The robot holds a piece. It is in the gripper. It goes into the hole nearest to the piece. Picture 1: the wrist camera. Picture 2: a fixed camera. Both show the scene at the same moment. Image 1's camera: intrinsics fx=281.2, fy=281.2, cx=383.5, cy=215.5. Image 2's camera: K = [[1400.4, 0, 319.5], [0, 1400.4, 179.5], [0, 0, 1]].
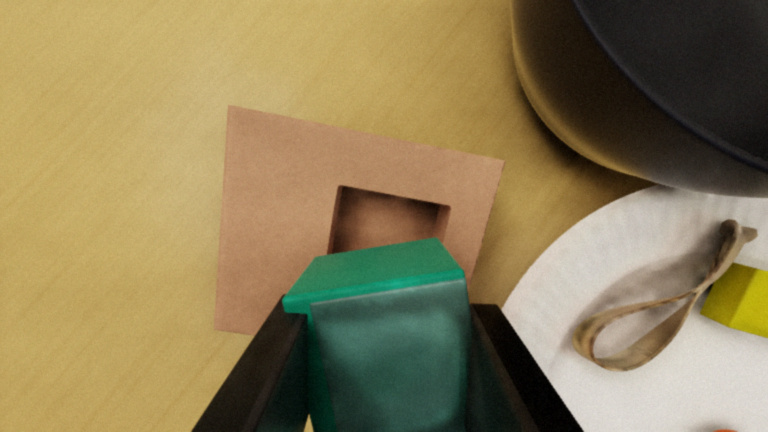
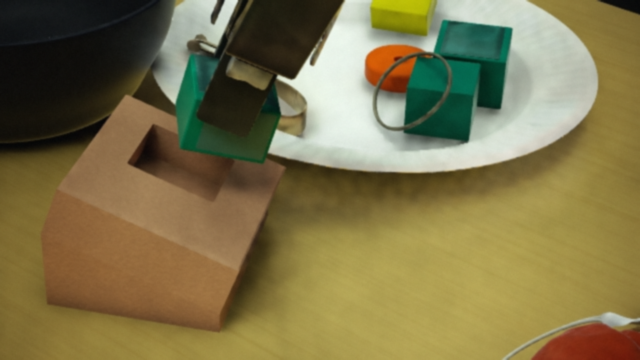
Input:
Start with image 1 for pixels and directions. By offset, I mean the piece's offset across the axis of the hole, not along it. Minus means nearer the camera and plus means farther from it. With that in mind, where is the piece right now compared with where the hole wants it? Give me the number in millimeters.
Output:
+9 mm

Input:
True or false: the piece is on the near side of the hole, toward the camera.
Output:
False

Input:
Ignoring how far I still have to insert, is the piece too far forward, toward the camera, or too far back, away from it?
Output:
It's too far back.

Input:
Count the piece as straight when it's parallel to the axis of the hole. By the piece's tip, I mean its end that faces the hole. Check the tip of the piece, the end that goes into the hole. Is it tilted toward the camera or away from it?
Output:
Away from it

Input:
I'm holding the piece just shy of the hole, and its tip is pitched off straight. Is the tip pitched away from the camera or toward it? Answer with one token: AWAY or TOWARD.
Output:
AWAY

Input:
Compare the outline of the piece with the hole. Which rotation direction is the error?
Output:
Counterclockwise
